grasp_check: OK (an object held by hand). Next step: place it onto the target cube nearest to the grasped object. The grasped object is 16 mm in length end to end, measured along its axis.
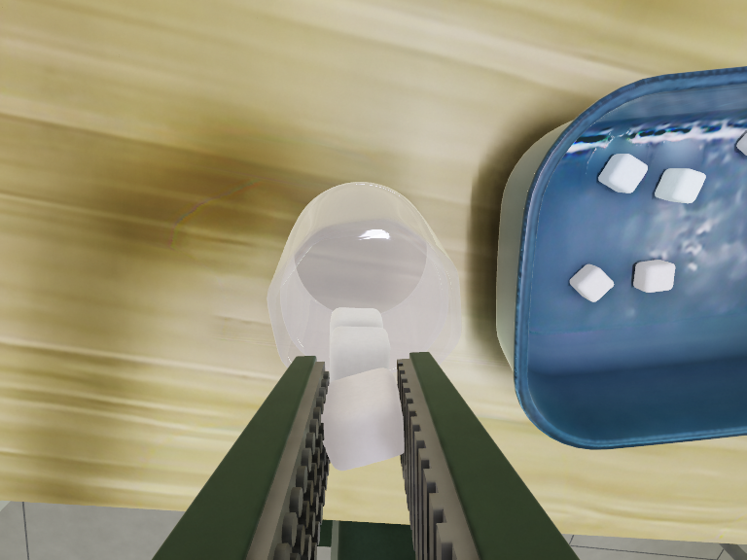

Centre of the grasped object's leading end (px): (363, 393)
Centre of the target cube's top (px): (359, 371)
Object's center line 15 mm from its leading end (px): (364, 438)
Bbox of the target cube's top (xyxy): [330, 344, 390, 396]
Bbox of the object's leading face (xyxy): [323, 361, 403, 424]
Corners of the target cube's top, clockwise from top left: (332, 344), (390, 346), (385, 396), (330, 395)
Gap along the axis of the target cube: 13 mm
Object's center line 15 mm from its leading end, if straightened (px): (366, 439)
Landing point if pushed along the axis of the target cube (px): (362, 364)

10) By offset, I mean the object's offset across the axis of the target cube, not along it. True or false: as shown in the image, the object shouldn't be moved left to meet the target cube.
False

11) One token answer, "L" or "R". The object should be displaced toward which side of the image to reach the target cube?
L

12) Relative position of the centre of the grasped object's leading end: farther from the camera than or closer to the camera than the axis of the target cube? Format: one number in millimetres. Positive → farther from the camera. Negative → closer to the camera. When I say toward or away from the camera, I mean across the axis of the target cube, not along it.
-2

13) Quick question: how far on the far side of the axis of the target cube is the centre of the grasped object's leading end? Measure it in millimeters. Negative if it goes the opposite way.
-2

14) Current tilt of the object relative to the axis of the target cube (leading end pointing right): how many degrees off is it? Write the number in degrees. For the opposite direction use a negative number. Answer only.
1.5

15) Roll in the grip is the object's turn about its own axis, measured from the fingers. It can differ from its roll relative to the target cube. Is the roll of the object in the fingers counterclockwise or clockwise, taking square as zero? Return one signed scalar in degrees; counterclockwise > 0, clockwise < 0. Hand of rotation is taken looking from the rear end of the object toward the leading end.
15.1

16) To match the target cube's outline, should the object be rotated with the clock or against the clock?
with
